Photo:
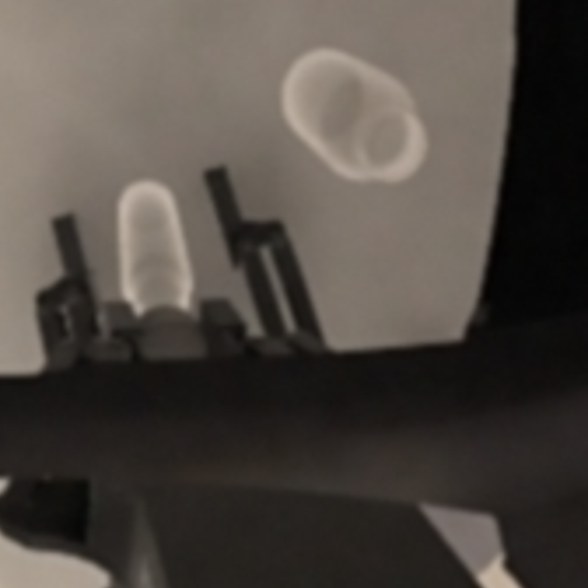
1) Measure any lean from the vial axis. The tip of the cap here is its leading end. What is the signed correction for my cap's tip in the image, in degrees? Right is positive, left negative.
7.5°
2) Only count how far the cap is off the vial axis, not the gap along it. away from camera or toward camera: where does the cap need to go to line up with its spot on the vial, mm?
toward camera, 8 mm
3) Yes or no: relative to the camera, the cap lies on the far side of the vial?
Yes
